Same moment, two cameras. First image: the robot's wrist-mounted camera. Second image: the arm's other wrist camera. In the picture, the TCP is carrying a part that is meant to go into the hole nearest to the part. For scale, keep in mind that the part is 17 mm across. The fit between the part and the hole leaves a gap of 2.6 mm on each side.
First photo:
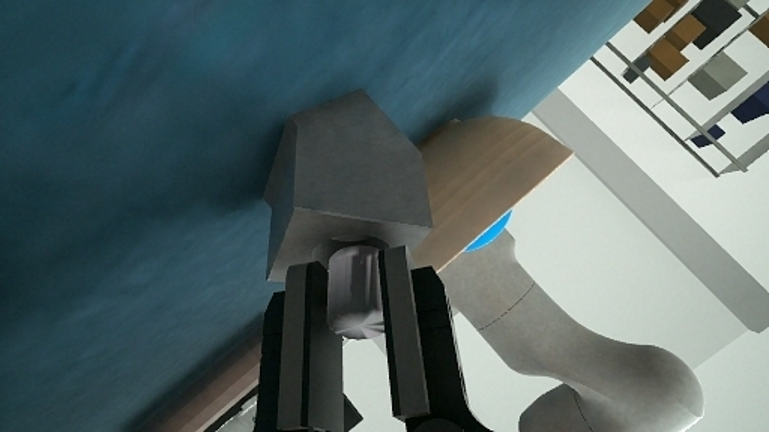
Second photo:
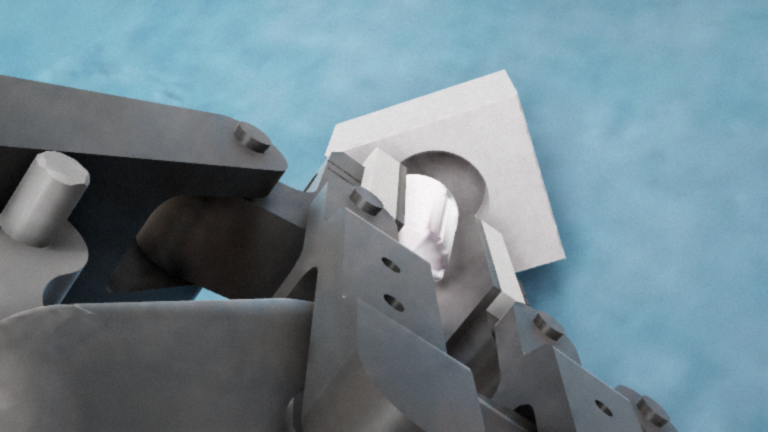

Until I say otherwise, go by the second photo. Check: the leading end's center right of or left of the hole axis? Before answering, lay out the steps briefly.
Leading end at (415, 212), hole at (434, 202)
Gap along the axis ≈ 5.2 mm
Pushed straight in, it lands at (415, 204)
Its miss has a component of 19.6 px left
Scale that way ≈ 4.91 px/mm
Offset = 19.6 / 4.91 = 4.0 mm
Answer: Left
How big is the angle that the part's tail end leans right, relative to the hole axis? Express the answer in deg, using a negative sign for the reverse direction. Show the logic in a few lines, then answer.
Leading end at (415, 212)
10 mm back along its center line: (409, 238)
If it were straight, that would be at (415, 230)
The difference has a component of 5.6 px left
At about 5.33 px/mm, that's 5.6 / 5.33 = 1.1 mm
Its tail end leans asin(1.1 / 10) = 6° that way, so its leading end points right
Answer: -6
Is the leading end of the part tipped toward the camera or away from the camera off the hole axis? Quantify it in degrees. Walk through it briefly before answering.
Leading end at (415, 212)
10 mm back along its center line: (409, 238)
If it were straight, that would be at (415, 230)
The difference has a component of 7.5 px away from the camera
At about 4.98 px/mm, that's 7.5 / 4.98 = 1.5 mm
Its tail end leans asin(1.5 / 10) = 9° that way, so its leading end points toward the camera
Answer: Toward, 9°
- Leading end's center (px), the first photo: (360, 265)
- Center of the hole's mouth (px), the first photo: (352, 254)
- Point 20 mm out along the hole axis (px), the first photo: (354, 324)
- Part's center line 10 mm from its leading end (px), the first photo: (360, 297)
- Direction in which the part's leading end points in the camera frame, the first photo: [-0.02, -0.73, 0.69]
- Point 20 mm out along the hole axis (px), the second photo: (437, 238)
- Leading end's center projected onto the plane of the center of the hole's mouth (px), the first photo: (360, 248)
